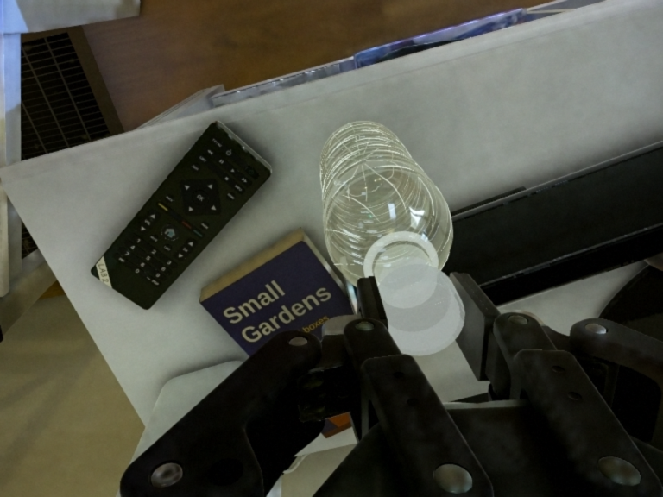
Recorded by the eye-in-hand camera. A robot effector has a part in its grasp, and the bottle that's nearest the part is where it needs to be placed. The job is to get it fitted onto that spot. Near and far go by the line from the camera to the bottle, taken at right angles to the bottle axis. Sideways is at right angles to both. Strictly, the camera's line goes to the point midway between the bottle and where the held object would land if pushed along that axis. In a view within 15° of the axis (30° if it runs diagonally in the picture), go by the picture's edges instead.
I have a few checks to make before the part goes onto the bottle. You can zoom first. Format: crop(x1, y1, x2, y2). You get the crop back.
crop(320, 190, 500, 370)
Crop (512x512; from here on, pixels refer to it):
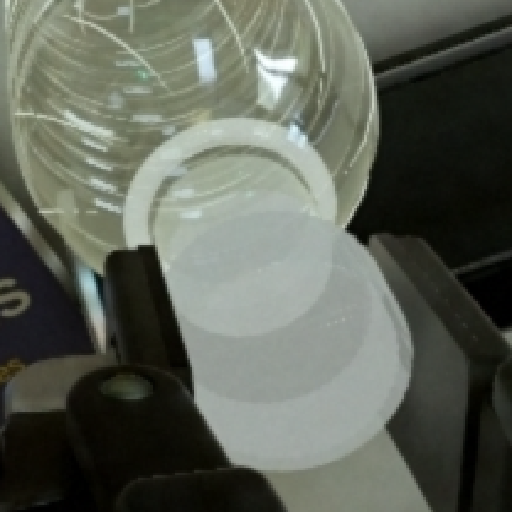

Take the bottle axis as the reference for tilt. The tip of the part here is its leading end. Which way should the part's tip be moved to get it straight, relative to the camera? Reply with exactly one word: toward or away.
toward

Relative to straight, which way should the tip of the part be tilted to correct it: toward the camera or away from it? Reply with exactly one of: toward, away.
toward

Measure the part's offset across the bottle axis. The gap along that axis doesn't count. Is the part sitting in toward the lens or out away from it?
in

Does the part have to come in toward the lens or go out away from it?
out

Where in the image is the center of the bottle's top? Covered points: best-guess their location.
[248, 265]

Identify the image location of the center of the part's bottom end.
[268, 315]

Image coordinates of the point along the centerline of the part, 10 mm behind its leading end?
[284, 356]

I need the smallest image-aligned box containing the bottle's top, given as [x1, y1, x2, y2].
[163, 189, 333, 336]

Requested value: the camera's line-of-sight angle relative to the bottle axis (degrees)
32

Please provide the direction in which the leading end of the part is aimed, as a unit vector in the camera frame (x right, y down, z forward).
[-0.02, -0.38, 0.93]

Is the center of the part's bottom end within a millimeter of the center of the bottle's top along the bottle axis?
no

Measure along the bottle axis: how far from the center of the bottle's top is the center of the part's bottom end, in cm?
2.08 cm

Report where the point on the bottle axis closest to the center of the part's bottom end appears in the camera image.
[279, 347]

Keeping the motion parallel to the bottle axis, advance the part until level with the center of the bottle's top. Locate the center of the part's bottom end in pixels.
[238, 235]

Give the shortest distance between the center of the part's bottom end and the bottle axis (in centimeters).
0.51
